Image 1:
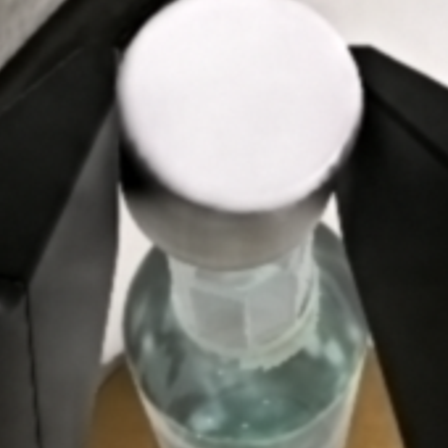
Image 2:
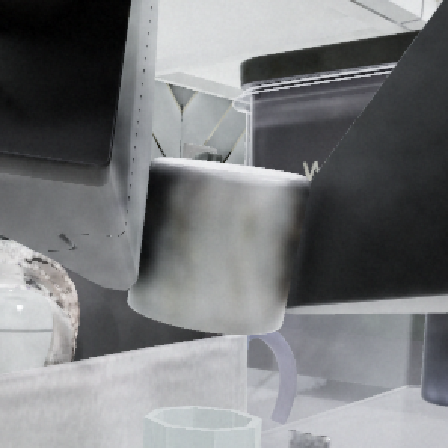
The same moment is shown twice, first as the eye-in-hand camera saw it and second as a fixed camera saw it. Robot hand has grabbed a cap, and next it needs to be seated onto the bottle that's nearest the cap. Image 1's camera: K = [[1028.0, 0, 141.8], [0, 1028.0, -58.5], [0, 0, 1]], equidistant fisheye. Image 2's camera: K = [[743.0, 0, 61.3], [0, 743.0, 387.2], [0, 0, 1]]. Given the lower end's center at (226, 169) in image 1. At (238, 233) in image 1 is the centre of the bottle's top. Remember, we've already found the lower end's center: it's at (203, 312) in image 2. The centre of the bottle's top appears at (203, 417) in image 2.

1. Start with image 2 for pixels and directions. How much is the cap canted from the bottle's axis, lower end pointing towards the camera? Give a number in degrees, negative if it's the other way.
-9

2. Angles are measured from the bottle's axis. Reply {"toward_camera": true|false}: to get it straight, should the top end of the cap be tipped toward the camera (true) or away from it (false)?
{"toward_camera": false}

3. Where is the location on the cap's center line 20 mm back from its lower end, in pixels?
(228, 175)

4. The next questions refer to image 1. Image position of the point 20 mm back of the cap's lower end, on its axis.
(239, 95)

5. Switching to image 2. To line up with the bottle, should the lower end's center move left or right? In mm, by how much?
right, 0.8 mm

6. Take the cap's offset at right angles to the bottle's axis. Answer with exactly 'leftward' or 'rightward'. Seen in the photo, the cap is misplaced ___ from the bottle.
leftward

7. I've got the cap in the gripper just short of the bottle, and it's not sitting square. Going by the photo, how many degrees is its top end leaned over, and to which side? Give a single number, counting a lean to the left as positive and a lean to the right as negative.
-7°

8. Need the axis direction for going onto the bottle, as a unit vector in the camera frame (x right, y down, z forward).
[-0.02, 0.98, 0.18]

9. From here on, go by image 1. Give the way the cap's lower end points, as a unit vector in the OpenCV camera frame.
[0.01, 0.53, 0.85]

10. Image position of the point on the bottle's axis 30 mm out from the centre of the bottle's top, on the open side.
(227, 99)

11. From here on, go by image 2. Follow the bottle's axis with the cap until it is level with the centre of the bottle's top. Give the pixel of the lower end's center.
(198, 417)

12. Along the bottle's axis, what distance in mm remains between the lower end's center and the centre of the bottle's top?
16.1 mm

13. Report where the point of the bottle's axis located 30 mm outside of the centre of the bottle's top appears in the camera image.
(213, 217)

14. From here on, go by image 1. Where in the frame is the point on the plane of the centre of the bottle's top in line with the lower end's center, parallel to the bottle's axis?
(232, 233)

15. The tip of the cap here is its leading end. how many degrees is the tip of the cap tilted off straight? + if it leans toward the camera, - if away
-10°

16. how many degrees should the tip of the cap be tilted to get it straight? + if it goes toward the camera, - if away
+10°

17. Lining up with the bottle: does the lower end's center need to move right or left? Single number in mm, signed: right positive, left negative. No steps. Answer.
0.8
